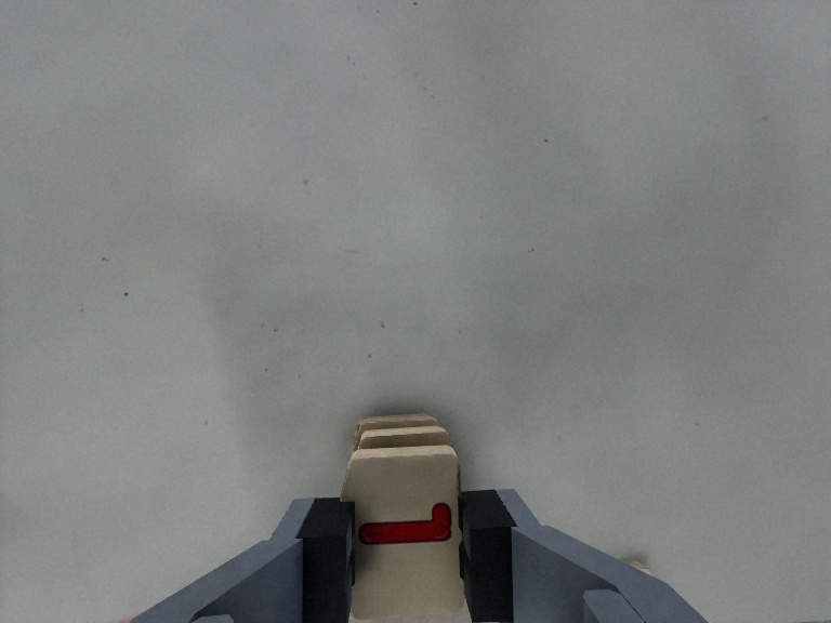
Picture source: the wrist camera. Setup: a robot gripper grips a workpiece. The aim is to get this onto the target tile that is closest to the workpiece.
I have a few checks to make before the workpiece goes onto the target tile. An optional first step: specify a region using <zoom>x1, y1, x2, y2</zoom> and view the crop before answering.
<zoom>250, 323, 550, 623</zoom>
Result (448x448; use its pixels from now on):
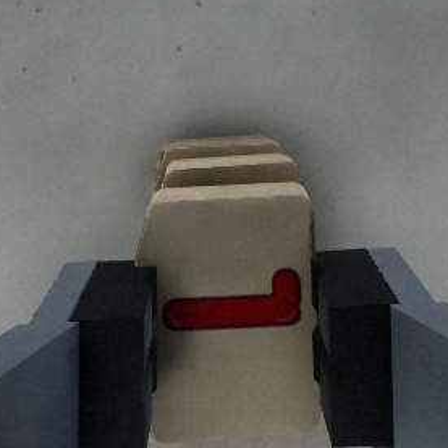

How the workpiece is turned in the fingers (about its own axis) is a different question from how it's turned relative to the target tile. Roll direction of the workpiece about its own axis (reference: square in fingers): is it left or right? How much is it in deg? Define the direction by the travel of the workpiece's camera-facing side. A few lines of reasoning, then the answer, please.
Across its leading end, its midline runs from [141, 299] to [310, 289]
Square in the fingers, that would run from [141, 298] to [310, 290]
So it's rolled about 1° left
Answer: 1° left

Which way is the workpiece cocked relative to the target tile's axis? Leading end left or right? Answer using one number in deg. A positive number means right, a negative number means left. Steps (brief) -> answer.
Leading end at [226, 294]
10 mm back along its center line: [227, 335]
If it were straight, that would be at [232, 331]
The difference has a component of 5.7 px left
At about 7.04 px/mm, that's 5.7 / 7.04 = 0.8 mm
Its tail end leans asin(0.8 / 10) = 5° that way, so its leading end points right
Answer: 5

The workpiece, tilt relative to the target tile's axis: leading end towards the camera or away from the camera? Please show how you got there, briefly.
If it were straight, the workpiece would be seen about 27° from end-on
It's seen about 30° from end-on
Its tail end leans 30 - 27 = 3° away from the camera, so its leading end points towards the camera
Answer: Towards

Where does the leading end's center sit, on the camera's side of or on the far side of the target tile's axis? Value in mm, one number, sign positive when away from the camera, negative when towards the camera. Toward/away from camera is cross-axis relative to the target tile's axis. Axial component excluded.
0.1

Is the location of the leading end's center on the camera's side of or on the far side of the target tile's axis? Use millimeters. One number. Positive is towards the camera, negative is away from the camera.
-0.1

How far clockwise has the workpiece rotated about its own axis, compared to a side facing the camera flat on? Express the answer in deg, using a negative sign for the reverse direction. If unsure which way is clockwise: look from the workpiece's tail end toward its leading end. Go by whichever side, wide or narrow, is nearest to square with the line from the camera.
0
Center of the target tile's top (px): [232, 265]
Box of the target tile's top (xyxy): [154, 161, 311, 377]
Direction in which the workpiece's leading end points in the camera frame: [-0.06, 0.06, 1.00]
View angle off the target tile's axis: 25°
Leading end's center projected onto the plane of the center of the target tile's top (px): [222, 269]
